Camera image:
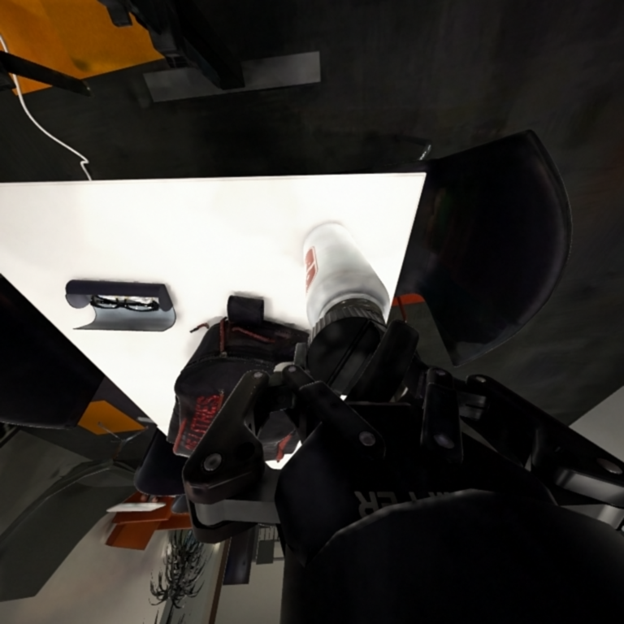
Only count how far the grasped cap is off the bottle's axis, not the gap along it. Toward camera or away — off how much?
8.3 mm toward the camera.

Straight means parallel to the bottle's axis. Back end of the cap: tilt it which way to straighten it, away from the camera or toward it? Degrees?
Away from the camera, 17°

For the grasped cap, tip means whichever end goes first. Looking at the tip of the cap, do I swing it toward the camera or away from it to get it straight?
Toward

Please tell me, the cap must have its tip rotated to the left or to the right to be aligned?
To the right.

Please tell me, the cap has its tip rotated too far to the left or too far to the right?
Too far to the left.

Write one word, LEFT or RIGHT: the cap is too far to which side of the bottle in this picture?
LEFT
